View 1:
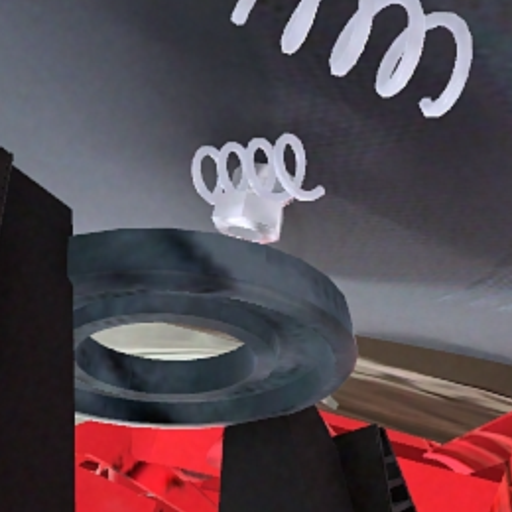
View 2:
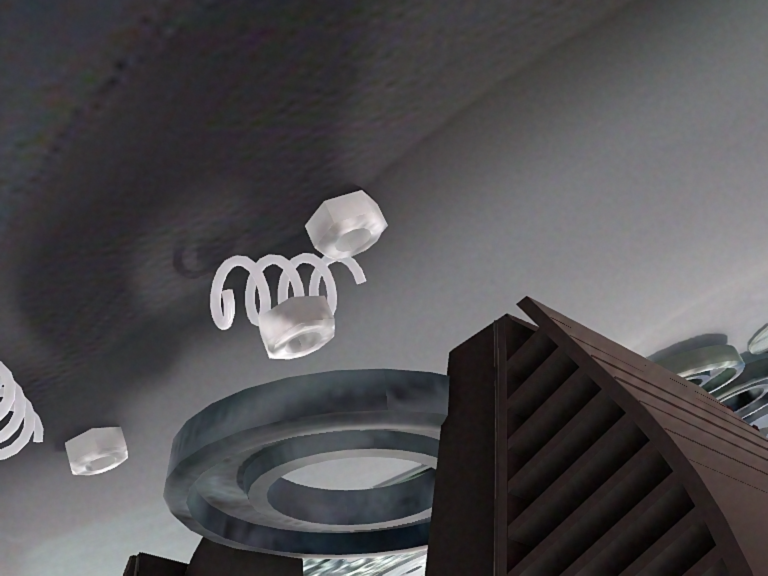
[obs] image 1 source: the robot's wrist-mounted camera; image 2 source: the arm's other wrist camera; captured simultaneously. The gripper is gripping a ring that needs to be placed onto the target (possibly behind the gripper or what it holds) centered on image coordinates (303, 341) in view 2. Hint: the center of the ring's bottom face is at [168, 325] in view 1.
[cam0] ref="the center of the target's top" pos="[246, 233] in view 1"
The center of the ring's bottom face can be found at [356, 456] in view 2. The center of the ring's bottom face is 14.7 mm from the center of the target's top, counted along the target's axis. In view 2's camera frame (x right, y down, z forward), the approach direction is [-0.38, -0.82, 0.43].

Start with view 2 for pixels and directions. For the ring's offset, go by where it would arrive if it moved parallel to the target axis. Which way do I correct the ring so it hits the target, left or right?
left
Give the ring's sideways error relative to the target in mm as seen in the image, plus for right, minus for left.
+1 mm
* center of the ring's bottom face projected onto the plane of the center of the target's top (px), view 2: [316, 359]
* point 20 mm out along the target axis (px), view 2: [361, 483]
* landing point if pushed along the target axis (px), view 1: [195, 220]
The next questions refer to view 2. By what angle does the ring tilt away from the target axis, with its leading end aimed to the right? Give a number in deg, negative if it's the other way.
18
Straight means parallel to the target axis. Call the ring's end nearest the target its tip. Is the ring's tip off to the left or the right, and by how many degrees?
The right, 18°
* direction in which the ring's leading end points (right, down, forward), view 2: [-0.06, -0.83, 0.55]
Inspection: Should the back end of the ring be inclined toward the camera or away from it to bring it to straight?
The back end should be inclined 8° away from the camera.
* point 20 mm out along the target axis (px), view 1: [212, 380]
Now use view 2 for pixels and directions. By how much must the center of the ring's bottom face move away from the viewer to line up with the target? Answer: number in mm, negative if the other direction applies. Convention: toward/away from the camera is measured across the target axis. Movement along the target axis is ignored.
-7
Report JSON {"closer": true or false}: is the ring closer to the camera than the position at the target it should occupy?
{"closer": false}
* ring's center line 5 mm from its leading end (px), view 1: [166, 362]
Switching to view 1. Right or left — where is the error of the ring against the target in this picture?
Left
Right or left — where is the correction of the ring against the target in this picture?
Right
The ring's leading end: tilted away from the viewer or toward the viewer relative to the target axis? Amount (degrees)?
17° away
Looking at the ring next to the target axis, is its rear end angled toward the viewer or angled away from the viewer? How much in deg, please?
17° toward
